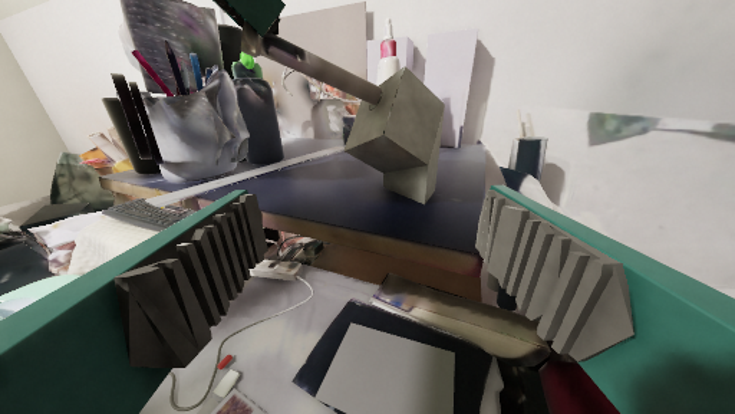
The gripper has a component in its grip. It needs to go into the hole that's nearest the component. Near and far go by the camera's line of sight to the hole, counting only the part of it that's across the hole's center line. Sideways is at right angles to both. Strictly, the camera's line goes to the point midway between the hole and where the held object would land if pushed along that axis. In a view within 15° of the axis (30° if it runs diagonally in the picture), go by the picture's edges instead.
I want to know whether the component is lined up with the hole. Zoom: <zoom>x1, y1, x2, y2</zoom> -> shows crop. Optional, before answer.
<zoom>280, 20, 430, 170</zoom>
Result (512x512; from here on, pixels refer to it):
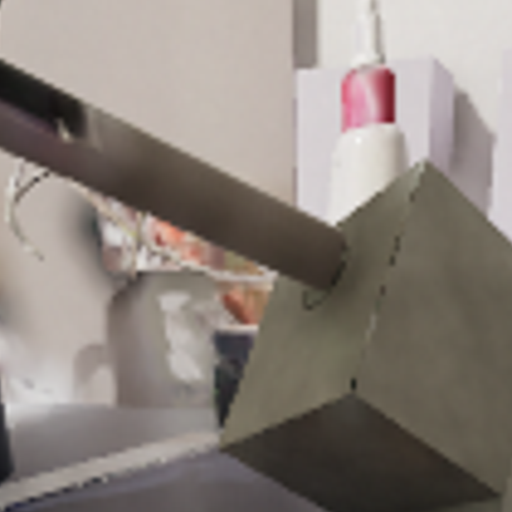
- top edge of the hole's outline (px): [342, 247]
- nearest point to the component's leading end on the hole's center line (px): [312, 267]
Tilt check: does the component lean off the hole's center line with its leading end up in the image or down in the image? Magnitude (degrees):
up, 11°
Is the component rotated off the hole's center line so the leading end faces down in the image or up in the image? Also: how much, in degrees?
up, 11°
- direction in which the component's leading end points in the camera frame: [0.86, 0.16, 0.48]
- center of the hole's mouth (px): [324, 276]
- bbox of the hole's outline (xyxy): [305, 247, 344, 305]
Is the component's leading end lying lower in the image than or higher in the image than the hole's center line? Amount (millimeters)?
higher, 3.8 mm
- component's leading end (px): [328, 260]
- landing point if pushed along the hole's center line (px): [340, 269]
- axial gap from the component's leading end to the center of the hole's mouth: 4.4 mm
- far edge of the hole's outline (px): [315, 269]
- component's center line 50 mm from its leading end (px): [148, 175]
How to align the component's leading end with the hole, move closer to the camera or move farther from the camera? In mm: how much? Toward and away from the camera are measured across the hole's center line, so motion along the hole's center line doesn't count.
Hard to tell from this view: somewhere between 5.0 mm closer and 11.0 mm farther. I'd look again from closer, or from another side.
